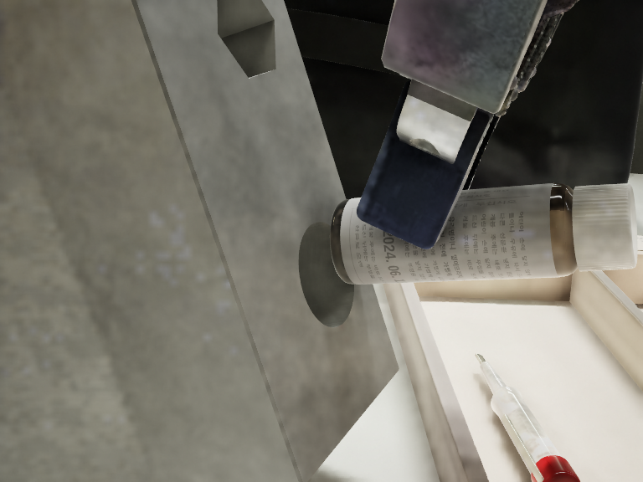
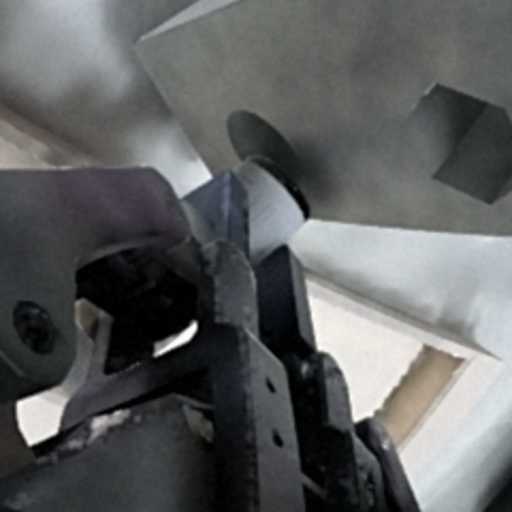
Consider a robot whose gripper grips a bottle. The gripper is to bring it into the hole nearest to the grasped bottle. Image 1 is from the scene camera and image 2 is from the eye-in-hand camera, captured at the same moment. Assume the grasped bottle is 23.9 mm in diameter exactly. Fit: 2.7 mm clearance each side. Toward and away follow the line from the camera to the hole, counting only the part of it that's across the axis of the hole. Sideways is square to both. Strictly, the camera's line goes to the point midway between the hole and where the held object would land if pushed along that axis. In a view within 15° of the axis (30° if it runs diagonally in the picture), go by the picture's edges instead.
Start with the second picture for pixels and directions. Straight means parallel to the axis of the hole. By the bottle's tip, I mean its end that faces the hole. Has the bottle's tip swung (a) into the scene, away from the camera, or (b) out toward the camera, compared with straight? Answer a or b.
b
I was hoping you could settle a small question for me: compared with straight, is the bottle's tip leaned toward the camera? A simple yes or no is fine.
Yes
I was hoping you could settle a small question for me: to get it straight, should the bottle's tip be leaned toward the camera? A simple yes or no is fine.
No
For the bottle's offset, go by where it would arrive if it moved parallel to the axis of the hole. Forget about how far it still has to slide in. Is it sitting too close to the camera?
Yes
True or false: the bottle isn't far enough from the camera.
True
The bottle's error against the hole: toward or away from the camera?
Toward
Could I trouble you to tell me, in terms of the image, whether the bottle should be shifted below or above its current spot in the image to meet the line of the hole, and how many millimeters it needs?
Above, 9.8 mm
